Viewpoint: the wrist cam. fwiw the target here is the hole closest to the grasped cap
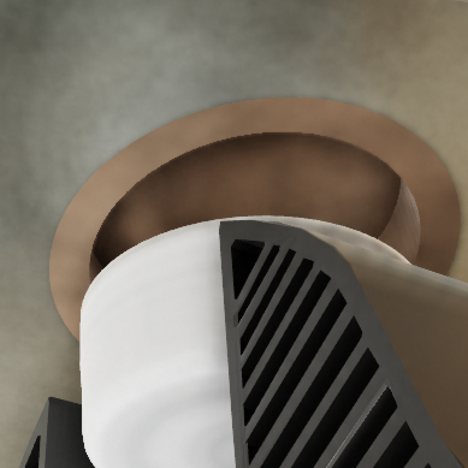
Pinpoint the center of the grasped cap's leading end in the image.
(253, 319)
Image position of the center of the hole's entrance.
(255, 261)
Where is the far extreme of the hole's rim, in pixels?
(276, 364)
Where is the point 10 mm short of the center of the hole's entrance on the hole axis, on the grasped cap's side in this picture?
(272, 339)
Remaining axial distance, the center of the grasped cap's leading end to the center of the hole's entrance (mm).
9.2 mm
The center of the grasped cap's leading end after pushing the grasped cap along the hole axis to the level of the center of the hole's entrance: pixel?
(237, 247)
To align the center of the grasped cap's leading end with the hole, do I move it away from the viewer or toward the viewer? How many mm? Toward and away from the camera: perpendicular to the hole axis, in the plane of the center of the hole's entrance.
Away, 2.4 mm
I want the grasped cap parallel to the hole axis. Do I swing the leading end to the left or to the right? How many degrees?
Left, 8°
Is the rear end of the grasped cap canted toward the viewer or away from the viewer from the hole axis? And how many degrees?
Away, 8°
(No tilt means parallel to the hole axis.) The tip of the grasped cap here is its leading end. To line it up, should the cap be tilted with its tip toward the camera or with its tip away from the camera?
Tilt it 8° with its tip away from the camera.
